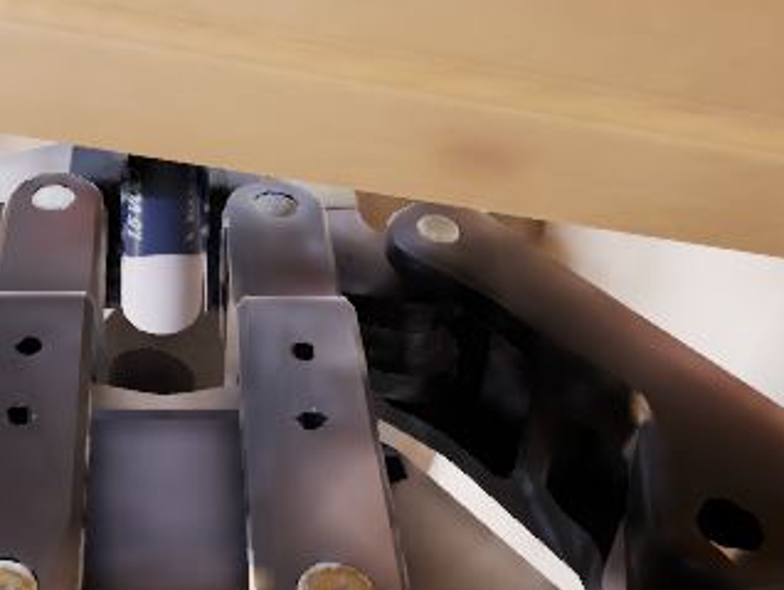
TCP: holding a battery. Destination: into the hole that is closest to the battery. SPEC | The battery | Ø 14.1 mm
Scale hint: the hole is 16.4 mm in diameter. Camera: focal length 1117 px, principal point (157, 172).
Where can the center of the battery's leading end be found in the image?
(161, 309)
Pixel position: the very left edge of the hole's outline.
(106, 370)
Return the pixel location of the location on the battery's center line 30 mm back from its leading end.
(163, 186)
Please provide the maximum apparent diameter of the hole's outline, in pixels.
90 px
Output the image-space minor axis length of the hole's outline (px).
62 px
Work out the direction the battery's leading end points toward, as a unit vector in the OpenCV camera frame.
[-0.01, 0.75, 0.66]
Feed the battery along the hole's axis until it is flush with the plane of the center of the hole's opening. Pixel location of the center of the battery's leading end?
(152, 356)
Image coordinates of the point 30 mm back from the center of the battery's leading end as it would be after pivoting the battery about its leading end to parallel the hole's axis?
(187, 170)
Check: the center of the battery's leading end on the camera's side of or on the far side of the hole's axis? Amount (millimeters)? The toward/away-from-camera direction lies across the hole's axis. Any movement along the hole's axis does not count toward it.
Far side, 6 mm
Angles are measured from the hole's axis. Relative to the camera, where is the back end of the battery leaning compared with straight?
Toward the camera
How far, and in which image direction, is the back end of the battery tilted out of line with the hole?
7° to the left
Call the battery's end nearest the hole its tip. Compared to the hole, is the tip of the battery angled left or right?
Right.
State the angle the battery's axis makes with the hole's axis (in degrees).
12 degrees
